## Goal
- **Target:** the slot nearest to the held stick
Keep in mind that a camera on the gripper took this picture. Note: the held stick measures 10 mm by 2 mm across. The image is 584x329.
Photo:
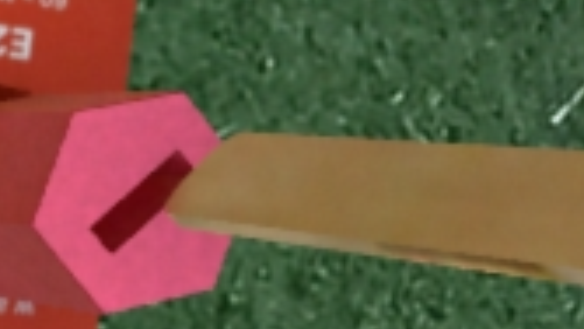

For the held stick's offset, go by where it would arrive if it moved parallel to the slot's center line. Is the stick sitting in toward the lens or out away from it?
in
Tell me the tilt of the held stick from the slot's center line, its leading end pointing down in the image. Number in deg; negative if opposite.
-1
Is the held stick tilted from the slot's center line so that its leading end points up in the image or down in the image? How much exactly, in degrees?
up, 1°
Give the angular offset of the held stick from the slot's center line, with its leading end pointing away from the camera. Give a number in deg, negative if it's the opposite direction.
1
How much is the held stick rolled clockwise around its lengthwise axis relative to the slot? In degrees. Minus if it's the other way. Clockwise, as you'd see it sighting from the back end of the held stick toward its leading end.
-6
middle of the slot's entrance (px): (145, 201)
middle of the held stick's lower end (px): (199, 179)
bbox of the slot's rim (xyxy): [88, 148, 199, 255]
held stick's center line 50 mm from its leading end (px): (461, 204)
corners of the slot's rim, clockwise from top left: (88, 227), (178, 148), (199, 175), (111, 255)
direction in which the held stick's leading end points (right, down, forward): [-0.57, 0.05, 0.82]
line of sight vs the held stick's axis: 22°
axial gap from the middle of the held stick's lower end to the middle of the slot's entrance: 16.6 mm
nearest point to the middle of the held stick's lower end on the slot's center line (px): (215, 206)
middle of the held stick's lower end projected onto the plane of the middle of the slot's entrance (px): (129, 175)
